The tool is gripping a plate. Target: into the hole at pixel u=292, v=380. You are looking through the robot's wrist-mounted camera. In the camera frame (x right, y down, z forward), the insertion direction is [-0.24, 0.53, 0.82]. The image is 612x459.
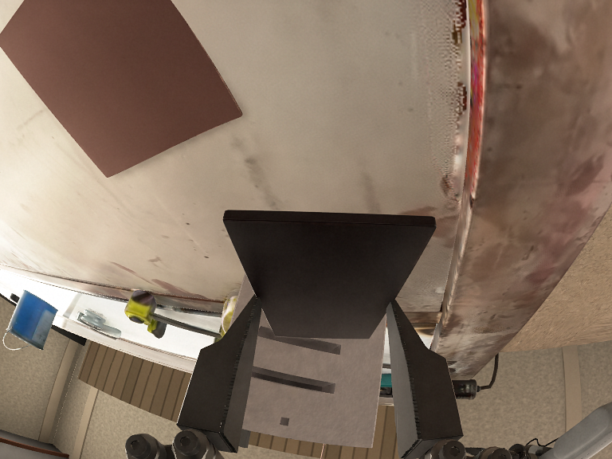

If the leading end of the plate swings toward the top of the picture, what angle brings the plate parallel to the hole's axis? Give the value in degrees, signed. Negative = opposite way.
0.6
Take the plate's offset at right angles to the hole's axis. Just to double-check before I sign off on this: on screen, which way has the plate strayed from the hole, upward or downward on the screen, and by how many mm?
Upward, 21.6 mm
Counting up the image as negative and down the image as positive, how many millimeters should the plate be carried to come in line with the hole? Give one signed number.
+21.6 mm
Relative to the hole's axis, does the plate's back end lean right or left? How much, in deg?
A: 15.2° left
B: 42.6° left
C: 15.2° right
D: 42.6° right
A
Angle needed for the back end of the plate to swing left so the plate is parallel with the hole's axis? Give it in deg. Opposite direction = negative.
-15.2
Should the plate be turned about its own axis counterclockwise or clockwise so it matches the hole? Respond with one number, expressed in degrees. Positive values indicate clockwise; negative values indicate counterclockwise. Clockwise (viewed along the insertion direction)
7.1
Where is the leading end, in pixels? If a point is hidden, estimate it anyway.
[322, 335]
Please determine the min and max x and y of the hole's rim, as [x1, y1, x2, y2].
[247, 365, 335, 393]
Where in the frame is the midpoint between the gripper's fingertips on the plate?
[324, 299]
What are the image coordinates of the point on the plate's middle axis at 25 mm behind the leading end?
[323, 323]
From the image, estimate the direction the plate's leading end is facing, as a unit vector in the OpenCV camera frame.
[0.03, 0.55, 0.83]
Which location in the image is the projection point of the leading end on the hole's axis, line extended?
[306, 374]
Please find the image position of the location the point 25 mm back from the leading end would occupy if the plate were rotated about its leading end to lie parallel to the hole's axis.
[337, 323]
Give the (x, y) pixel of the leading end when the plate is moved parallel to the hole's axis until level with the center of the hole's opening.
[306, 348]
